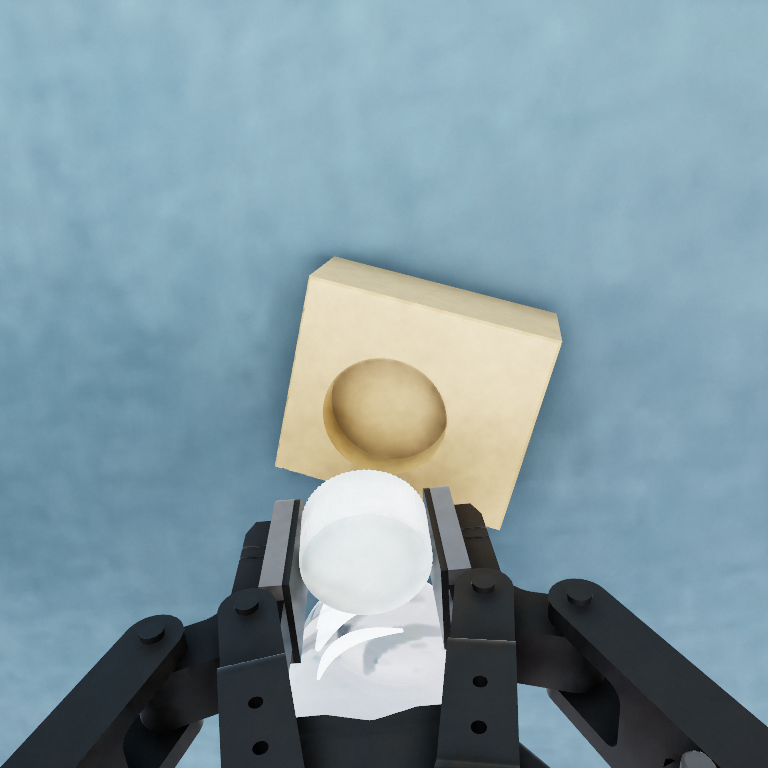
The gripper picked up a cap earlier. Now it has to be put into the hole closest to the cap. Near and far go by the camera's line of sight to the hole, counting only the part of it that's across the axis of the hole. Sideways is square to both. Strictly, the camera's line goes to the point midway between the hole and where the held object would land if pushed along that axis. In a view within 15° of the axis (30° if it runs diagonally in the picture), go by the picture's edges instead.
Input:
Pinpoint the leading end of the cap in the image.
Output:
[364, 521]

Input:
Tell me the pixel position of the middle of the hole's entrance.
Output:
[383, 418]

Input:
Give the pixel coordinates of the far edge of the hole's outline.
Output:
[363, 469]

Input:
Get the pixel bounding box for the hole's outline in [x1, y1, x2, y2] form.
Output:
[323, 358, 446, 474]

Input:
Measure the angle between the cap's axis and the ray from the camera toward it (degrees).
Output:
37.5

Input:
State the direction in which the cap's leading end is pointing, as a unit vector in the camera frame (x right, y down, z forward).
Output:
[-0.05, -0.45, 0.89]

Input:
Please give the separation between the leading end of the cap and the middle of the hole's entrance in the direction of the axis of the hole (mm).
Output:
31.3

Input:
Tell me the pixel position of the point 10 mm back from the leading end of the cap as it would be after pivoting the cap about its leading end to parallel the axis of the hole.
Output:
[356, 542]

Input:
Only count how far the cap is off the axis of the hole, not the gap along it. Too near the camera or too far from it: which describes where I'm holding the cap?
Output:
Too far from it.

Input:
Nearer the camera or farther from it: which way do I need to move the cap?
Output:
Nearer the camera.

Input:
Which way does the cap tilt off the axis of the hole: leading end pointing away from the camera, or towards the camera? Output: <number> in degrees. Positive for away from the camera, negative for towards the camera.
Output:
-1.6

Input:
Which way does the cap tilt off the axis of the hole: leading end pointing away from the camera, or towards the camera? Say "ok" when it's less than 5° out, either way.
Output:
ok

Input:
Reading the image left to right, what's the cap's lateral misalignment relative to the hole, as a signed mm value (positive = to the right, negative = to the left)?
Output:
+5.9 mm

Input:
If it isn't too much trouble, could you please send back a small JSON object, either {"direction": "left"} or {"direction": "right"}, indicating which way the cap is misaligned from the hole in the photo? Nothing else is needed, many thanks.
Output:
{"direction": "right"}
